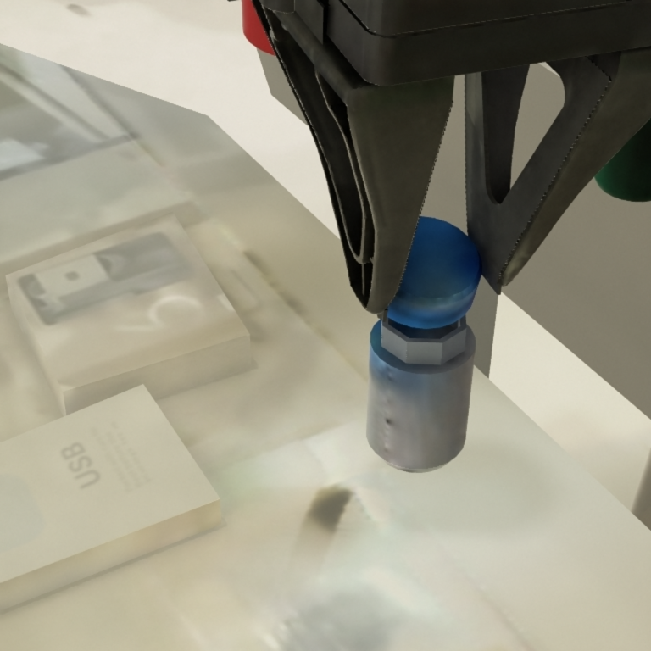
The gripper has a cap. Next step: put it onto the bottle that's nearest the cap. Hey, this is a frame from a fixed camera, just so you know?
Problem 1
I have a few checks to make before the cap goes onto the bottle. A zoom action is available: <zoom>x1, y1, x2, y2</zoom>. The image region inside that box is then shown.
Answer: <zoom>350, 210, 530, 390</zoom>
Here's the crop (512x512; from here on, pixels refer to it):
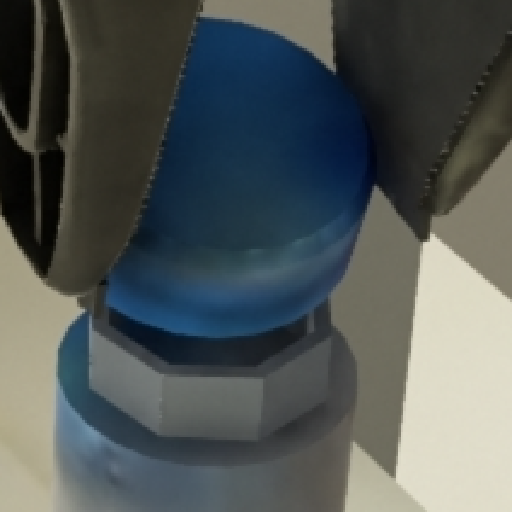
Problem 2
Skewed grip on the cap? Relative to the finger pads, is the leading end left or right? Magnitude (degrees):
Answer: 0°
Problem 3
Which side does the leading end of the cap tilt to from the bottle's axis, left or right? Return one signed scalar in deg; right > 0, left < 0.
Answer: -7
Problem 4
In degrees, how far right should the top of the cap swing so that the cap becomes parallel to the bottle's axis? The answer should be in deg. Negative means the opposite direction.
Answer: -7
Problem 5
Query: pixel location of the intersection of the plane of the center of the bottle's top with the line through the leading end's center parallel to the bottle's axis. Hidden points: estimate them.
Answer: (193, 277)
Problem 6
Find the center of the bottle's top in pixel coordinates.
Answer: (210, 300)
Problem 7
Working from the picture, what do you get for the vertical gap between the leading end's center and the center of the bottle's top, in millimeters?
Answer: 7.0
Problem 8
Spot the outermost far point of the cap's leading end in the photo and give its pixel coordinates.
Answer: (211, 89)
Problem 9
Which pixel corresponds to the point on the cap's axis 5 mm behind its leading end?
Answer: (208, 170)
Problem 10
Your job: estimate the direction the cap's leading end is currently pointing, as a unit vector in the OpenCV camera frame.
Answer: [-0.11, 0.60, 0.79]
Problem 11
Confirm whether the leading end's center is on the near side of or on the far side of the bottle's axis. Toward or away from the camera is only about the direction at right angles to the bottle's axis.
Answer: Far side
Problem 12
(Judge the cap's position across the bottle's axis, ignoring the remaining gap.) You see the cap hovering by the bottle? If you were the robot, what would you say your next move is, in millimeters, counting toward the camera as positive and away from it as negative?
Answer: +2.9 mm
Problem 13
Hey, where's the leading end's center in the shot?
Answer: (198, 209)
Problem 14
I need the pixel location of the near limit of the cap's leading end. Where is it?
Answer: (184, 335)
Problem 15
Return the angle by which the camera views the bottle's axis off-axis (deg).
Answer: 52
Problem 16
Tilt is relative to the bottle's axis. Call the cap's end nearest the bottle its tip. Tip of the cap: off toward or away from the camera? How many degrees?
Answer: Away, 13°
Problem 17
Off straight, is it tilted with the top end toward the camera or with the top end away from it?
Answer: Top toward
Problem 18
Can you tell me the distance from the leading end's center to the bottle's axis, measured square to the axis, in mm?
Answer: 3.2
